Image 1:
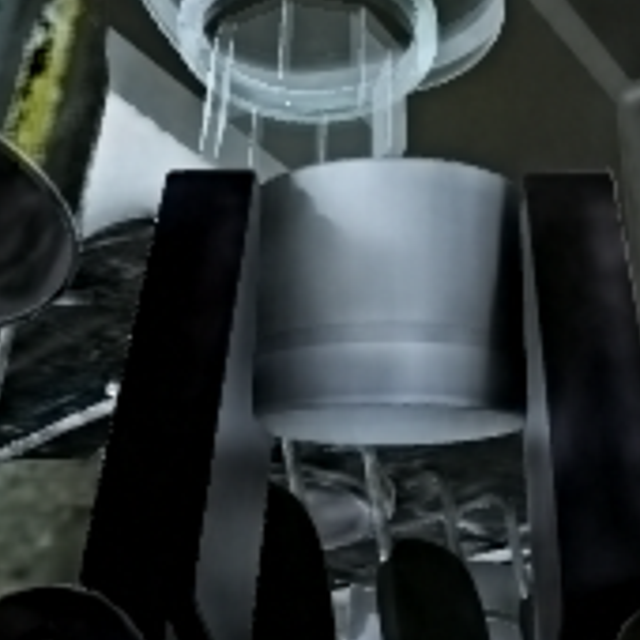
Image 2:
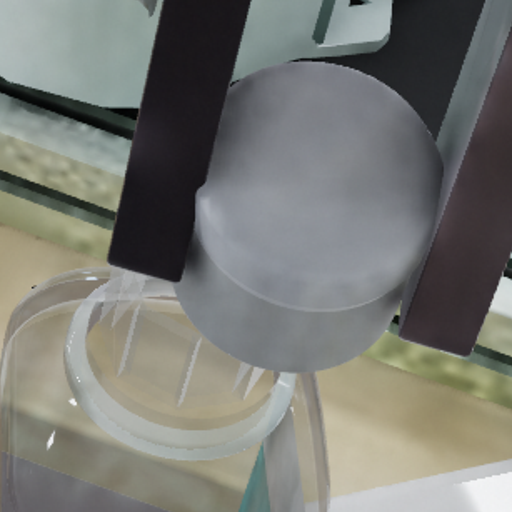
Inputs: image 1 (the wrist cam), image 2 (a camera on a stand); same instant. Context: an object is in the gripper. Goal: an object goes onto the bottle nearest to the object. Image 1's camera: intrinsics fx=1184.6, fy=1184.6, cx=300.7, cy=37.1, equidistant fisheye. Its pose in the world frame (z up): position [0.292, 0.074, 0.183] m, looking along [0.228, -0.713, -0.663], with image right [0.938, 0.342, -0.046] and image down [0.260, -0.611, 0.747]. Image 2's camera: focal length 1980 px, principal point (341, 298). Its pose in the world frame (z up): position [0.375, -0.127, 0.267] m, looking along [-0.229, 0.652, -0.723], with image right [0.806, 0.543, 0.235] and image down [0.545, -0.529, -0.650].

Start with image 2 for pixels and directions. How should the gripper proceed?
Tilt the object's back end 15 deg away from the camera, pivoting on its leading end. Shift the object 7.4 mm left. Then slide it straight on.
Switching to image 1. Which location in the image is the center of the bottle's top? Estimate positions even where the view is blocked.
(300, 154)
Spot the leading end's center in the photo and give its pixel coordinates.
(386, 204)
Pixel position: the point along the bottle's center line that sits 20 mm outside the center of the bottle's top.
(288, 363)
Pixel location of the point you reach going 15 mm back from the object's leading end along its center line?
(387, 380)
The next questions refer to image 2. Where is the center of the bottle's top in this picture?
(205, 274)
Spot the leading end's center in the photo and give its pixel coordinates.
(286, 266)
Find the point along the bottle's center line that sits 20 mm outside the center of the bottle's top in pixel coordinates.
(245, 131)
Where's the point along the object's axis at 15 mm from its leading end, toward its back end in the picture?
(314, 190)
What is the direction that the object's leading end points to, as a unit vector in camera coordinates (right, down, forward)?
[-0.19, 0.45, 0.87]
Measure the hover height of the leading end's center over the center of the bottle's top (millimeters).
4.9 mm
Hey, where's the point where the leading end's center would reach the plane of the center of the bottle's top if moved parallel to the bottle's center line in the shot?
(275, 299)
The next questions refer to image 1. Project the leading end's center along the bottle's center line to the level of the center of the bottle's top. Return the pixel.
(386, 157)
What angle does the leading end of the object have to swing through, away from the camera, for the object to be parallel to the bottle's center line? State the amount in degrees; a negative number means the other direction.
+15
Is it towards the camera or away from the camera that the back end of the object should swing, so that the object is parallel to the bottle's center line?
towards
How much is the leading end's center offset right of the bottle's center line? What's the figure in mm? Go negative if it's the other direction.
+7.4
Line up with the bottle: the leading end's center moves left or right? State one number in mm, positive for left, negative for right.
+7.4
